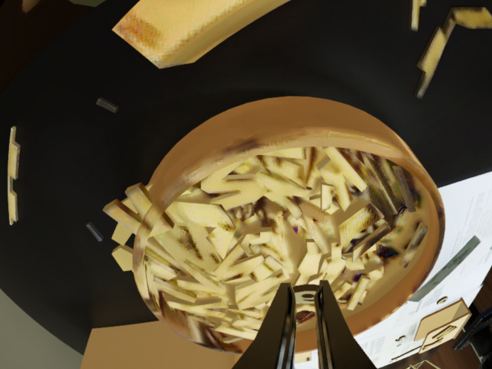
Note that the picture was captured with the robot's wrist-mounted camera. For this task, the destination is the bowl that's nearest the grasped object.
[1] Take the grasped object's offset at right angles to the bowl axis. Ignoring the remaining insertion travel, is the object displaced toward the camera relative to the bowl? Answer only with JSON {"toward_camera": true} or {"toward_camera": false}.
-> {"toward_camera": true}
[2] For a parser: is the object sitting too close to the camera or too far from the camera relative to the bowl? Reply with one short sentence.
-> It is too close to the camera.
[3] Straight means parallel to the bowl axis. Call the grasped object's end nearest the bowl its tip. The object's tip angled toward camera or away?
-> toward
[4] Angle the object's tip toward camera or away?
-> away
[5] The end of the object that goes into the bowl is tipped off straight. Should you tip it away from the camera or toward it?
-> away
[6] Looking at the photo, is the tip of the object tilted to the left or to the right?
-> To the right.
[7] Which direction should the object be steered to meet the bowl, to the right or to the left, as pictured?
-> It should be steered to the left.
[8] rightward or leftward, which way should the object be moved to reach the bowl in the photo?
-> leftward
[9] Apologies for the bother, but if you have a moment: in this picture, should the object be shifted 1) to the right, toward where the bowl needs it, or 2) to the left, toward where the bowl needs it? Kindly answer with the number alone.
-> 2
